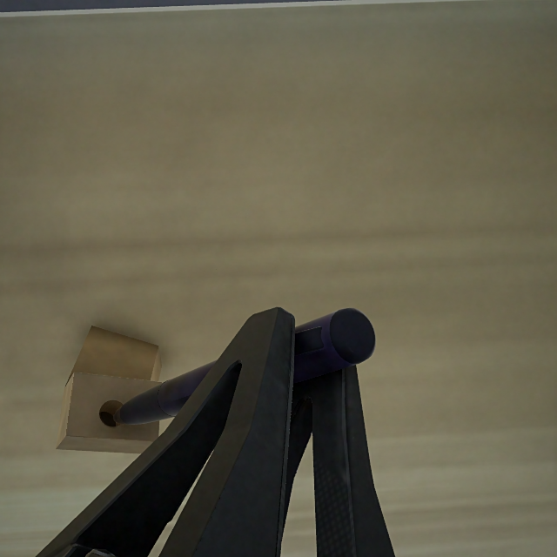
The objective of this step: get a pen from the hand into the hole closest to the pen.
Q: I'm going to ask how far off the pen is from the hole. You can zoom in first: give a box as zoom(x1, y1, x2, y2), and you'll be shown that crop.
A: zoom(70, 360, 170, 460)
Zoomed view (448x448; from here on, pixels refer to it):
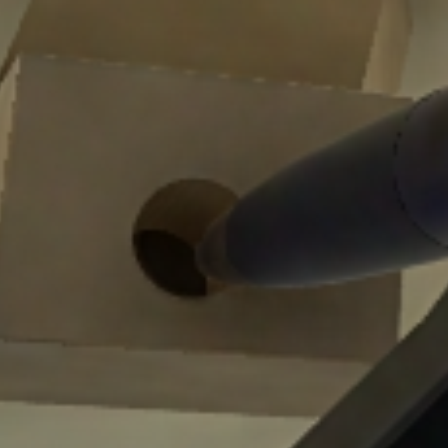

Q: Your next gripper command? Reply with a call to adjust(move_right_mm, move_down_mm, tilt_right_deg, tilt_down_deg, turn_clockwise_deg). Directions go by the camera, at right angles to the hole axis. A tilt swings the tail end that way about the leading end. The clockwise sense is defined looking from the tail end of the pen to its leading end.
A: adjust(-1.9, -1.5, -9, -5, 0)

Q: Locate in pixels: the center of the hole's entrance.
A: (194,237)

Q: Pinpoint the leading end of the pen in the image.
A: (215,255)

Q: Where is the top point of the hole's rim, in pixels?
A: (203,178)

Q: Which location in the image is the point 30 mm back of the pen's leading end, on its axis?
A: (367,202)

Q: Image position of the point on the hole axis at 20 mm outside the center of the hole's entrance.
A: (254,172)

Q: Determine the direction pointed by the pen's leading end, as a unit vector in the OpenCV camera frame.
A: [-0.60, 0.32, 0.73]

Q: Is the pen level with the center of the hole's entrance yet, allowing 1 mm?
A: yes

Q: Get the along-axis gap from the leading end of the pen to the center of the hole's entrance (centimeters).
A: 0.04 cm

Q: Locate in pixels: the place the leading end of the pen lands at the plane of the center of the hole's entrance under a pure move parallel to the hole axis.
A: (214,257)

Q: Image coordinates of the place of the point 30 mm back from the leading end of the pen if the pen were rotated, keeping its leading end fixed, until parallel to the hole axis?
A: (311,156)
